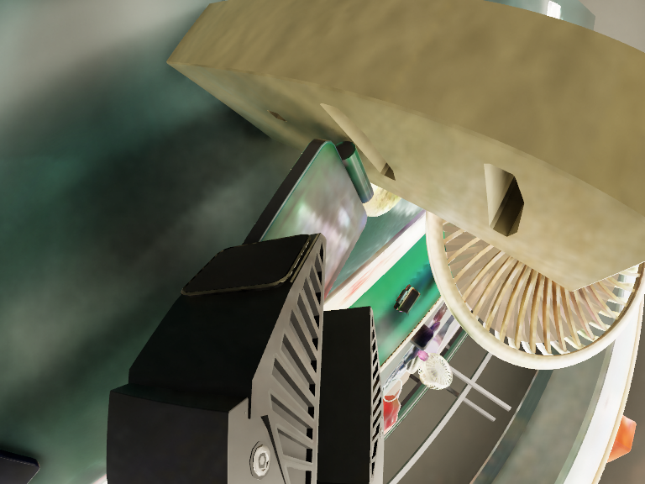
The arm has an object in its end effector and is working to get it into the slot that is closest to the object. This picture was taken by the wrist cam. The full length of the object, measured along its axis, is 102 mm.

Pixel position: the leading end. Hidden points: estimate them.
(359, 165)
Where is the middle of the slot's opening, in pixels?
(367, 148)
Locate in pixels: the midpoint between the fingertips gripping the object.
(311, 278)
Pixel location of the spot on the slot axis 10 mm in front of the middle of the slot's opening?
(352, 174)
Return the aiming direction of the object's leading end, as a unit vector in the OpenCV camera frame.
[0.49, -0.84, 0.25]
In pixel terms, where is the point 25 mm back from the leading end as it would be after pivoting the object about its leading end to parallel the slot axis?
(324, 223)
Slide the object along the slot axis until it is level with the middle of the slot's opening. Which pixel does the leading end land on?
(364, 156)
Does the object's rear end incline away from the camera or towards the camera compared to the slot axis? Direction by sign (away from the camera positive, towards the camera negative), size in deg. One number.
-18.5
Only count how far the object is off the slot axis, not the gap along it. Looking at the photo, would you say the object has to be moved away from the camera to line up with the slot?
No
